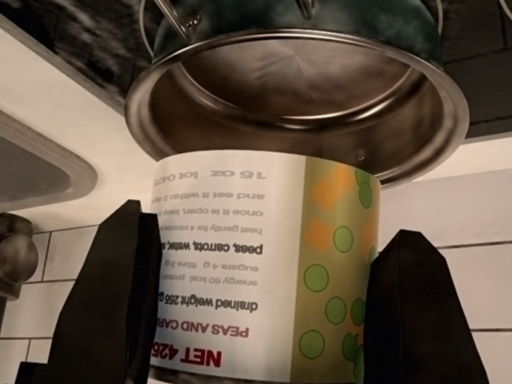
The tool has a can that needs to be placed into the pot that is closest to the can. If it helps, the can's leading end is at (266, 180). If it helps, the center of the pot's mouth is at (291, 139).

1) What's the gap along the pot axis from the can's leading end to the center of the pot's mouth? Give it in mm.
13.8 mm
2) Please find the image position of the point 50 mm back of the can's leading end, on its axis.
(252, 356)
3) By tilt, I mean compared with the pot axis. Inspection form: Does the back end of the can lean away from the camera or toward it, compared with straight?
The back end leans 11° away from the camera.
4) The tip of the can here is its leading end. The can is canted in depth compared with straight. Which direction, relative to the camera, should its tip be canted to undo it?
Away from the camera
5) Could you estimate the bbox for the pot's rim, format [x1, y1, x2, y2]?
[135, 40, 455, 198]
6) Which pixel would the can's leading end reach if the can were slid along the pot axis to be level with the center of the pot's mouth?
(269, 138)
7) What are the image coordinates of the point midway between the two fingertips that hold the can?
(268, 239)
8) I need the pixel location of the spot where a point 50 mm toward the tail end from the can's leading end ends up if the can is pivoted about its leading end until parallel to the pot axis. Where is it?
(256, 356)
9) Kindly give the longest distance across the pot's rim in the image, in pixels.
320 px
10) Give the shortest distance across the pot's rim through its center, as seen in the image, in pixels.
157 px
